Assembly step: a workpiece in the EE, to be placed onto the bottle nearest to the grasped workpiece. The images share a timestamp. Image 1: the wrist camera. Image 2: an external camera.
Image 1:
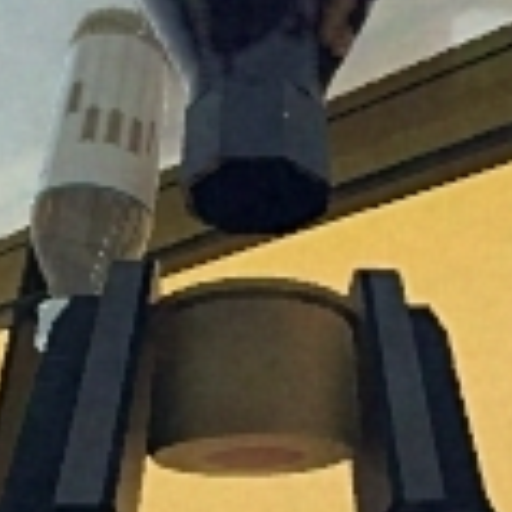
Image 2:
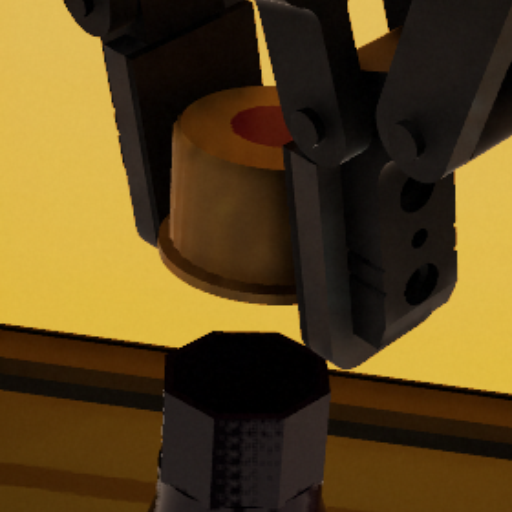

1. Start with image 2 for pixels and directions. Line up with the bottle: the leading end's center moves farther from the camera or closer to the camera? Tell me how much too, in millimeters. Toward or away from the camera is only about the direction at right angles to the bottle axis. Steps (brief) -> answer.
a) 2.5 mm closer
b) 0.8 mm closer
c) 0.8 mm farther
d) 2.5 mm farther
Image 2: leading end at (272, 247), bottle at (247, 372)
Image 1: leading end at (255, 323), bottle at (257, 200)
Let g be the gap along the axis, d the offset away from image 2's camera, and s the offset to the right in image 2
s ≈ 2.4 mm
In image 2 it looks 18.5 mm out along the axis: 0.84 g + 0.55 d = 18.5
In image 1 it looks 0.1 mm across the axis (right is positive): 0.71 d - 0.71 s = 0.1
Solving: g = 20.4 mm, d = 2.5 mm
So: a

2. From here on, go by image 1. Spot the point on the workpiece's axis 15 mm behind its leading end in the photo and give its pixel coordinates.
(255, 421)

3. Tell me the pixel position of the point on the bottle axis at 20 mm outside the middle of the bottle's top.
(255, 312)

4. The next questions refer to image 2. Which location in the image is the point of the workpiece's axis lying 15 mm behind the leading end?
(278, 157)

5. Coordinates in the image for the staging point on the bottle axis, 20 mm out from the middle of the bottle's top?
(255, 257)

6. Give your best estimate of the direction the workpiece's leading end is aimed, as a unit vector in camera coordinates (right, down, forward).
[-0.13, 0.89, 0.43]

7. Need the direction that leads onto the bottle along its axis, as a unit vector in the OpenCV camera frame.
[-0.14, 0.89, 0.43]

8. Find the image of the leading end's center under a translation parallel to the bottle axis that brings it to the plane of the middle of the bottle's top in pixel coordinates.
(264, 364)

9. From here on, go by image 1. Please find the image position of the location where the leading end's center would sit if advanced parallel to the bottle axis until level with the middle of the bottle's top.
(257, 212)
